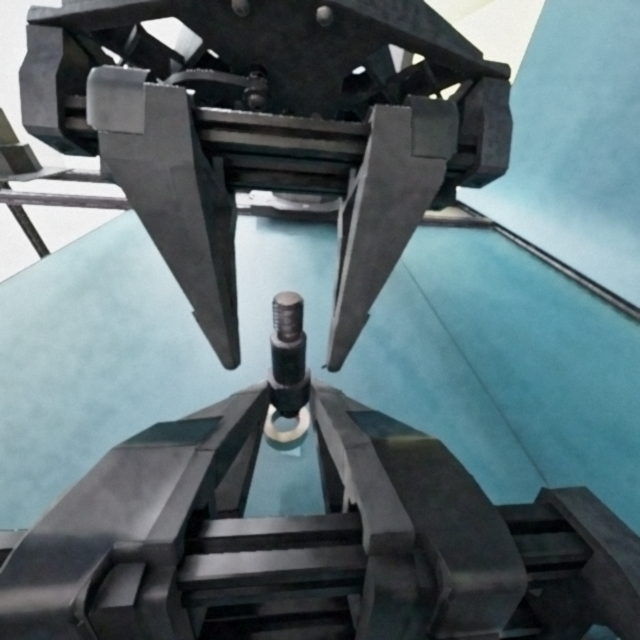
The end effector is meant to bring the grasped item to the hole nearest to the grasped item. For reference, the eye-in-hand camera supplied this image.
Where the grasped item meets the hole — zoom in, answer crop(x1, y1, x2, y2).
crop(240, 350, 340, 450)
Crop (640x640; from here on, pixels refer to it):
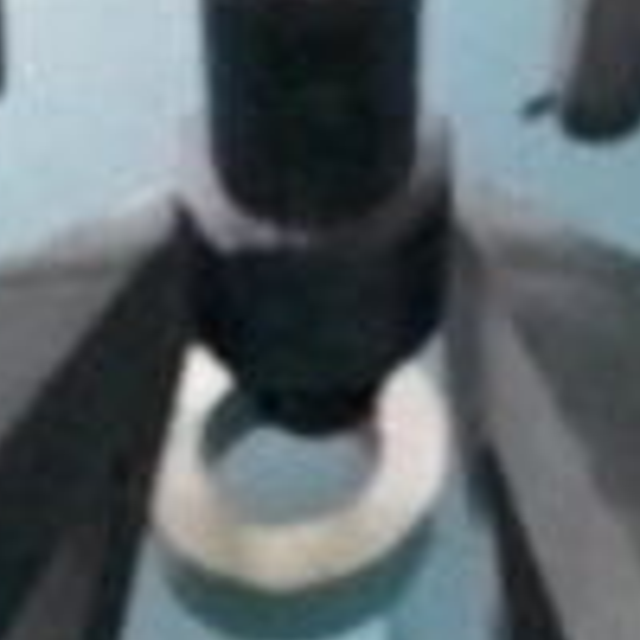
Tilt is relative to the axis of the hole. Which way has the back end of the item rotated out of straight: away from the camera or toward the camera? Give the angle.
Away from the camera, 3.9°
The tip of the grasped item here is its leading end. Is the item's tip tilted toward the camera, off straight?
Yes.
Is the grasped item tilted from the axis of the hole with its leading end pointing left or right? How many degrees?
Right, 0.2°
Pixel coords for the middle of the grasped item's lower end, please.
(314, 385)
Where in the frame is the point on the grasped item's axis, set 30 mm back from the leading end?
(311, 116)
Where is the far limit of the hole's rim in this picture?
(292, 357)
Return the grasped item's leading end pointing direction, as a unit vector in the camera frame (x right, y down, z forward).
[-0.06, 0.82, 0.57]
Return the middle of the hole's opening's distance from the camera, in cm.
14.9 cm
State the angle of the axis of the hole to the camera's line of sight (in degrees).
30.8°
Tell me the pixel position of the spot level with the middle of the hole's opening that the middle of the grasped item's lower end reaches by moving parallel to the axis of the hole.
(315, 436)
